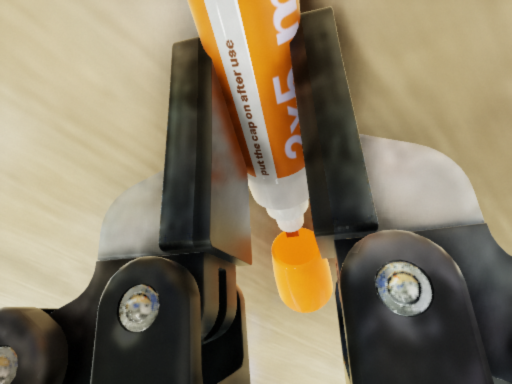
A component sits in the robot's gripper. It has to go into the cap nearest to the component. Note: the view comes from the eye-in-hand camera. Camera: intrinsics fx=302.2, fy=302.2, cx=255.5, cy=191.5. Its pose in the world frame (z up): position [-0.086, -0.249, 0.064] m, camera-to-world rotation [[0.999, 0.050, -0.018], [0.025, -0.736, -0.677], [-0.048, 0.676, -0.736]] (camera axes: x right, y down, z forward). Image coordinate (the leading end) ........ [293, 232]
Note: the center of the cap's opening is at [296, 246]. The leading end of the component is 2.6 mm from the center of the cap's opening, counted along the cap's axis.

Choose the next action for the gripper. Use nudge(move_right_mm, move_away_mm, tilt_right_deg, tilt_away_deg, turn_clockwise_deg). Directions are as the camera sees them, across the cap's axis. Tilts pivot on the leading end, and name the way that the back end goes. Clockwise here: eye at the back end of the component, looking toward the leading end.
nudge(0.0, -3.1, 0, 1, 0)

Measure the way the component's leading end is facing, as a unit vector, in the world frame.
[0.24, -0.97, -0.02]

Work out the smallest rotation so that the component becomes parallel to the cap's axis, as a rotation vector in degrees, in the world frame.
[-1, 0, 0]

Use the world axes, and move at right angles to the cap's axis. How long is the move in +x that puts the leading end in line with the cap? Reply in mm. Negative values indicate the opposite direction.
+0.4

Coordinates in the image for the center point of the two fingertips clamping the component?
[260, 67]

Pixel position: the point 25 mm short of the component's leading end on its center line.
[279, 167]

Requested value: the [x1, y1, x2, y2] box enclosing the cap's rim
[274, 229, 318, 265]

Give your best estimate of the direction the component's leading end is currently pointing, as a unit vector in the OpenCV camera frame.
[0.21, 0.72, 0.66]

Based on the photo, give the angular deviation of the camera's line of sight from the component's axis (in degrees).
39

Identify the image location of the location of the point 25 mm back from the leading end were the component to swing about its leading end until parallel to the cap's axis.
[279, 166]

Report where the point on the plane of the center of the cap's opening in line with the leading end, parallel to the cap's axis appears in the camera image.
[294, 238]
